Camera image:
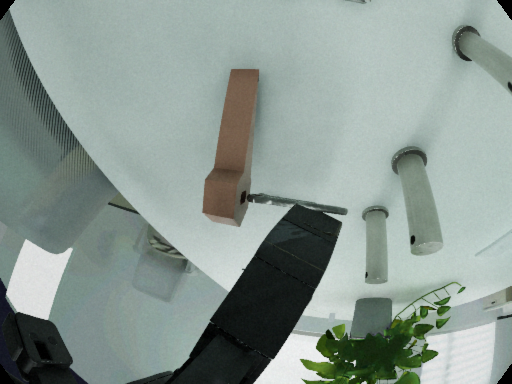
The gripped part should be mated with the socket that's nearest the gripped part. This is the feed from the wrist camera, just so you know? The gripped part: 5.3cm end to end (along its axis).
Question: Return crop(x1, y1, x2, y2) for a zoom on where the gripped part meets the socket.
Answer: crop(220, 150, 320, 250)
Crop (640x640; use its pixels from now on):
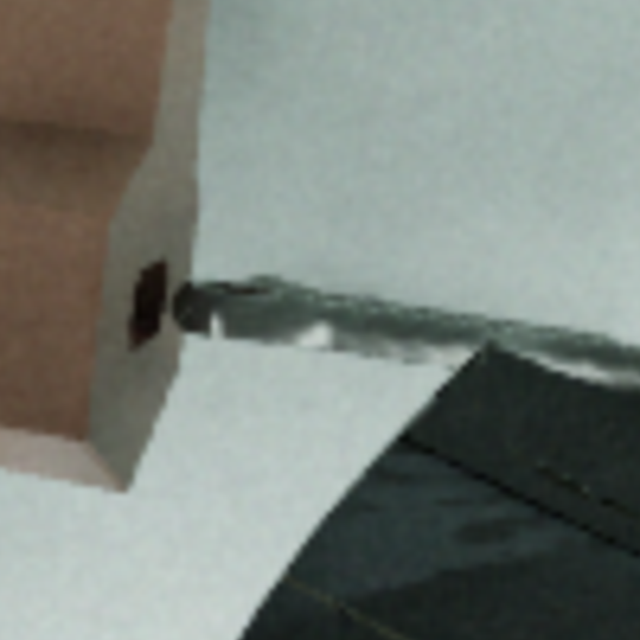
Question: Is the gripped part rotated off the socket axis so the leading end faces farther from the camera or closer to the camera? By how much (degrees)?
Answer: closer, 0.6°
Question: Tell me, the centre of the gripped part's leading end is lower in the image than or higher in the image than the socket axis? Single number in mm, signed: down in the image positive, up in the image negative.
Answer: -0.4
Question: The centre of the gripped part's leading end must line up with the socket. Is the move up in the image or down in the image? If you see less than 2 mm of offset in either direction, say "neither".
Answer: neither
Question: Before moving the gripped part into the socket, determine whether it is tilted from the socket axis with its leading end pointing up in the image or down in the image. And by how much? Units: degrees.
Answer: down, 0.5°
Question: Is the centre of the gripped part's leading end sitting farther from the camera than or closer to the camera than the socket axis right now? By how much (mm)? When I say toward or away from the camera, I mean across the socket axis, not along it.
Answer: farther, 3.2 mm
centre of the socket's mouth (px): (149, 303)
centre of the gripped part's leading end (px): (172, 302)
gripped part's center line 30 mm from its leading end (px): (534, 356)
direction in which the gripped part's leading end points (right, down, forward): [-0.97, -0.14, 0.18]
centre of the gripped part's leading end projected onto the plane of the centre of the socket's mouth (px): (159, 300)
